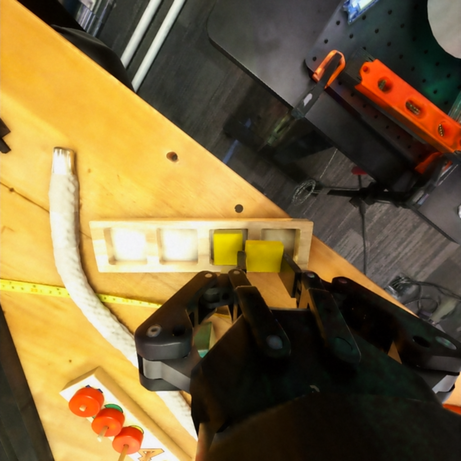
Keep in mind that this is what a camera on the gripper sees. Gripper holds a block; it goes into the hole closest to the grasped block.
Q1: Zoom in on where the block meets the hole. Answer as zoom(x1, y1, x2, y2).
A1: zoom(190, 190, 320, 320)
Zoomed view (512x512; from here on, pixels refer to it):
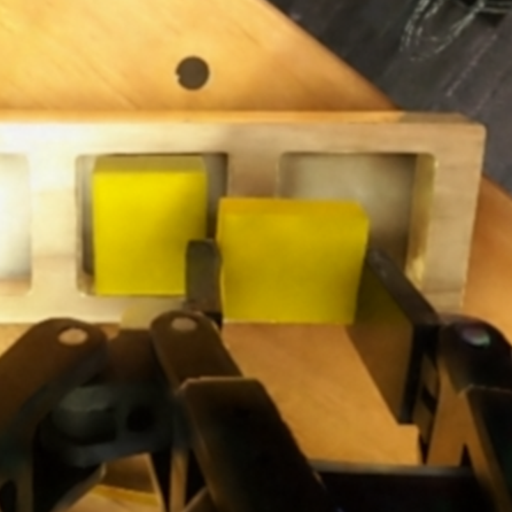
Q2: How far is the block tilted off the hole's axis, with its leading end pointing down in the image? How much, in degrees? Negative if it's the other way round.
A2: -4
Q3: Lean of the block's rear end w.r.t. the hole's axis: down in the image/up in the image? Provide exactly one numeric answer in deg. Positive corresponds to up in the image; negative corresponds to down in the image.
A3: -4
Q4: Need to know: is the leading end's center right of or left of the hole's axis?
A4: left
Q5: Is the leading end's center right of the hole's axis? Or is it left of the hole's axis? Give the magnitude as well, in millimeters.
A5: 20.2 mm left
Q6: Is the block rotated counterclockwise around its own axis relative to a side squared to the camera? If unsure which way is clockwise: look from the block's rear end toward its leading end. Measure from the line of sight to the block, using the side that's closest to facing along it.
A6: no
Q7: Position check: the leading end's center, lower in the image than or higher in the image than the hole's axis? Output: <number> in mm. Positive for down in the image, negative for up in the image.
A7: 1.1
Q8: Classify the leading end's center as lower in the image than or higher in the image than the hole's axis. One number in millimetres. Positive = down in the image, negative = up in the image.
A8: 1.1
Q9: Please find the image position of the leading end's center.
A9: [283, 250]
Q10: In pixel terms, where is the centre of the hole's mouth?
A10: [351, 224]
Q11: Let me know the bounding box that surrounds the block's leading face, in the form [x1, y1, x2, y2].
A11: [211, 196, 357, 301]
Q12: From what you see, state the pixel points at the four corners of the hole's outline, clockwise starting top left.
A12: [278, 150], [436, 151], [420, 294], [270, 294]
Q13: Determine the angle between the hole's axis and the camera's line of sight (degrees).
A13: 25
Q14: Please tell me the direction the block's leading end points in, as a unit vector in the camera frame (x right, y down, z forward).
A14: [0.01, -0.31, 0.95]
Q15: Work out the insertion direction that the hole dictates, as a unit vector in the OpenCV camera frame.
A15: [-0.02, -0.24, 0.97]
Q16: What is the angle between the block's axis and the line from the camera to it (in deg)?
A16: 27
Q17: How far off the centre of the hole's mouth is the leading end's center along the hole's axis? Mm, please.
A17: 14.4 mm
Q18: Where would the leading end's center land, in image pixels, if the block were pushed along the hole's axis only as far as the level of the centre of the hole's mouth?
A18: [272, 229]
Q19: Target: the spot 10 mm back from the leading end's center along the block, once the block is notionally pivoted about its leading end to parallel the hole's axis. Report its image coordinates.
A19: [291, 267]
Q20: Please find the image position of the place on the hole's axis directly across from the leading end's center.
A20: [368, 245]
